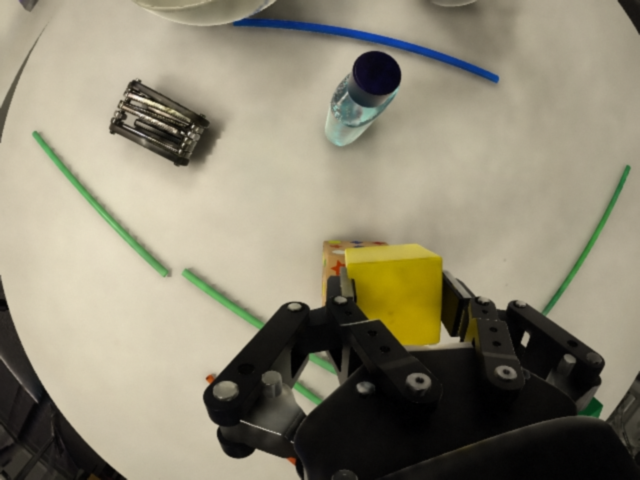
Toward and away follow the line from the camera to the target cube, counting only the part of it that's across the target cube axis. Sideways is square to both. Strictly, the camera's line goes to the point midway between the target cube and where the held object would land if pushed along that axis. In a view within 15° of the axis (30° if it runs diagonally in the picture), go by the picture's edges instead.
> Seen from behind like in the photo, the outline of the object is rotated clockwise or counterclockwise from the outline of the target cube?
counterclockwise
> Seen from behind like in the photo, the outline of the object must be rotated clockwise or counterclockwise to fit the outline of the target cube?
clockwise
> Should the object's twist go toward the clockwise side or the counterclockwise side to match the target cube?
clockwise
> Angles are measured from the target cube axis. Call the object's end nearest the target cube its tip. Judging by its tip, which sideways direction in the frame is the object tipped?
Right
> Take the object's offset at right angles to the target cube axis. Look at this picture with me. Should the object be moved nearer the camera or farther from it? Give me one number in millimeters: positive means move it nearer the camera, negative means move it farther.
-3.4 mm
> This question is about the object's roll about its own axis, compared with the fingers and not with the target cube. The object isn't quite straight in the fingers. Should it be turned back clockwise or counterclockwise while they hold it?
It should be turned back clockwise, 6 degrees.
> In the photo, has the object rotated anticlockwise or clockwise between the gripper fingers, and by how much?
It has rotated 6° anticlockwise between the fingers.
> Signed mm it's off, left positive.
-16.0 mm
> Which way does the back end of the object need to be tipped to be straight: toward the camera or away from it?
The back end needs to be tipped away from the camera.
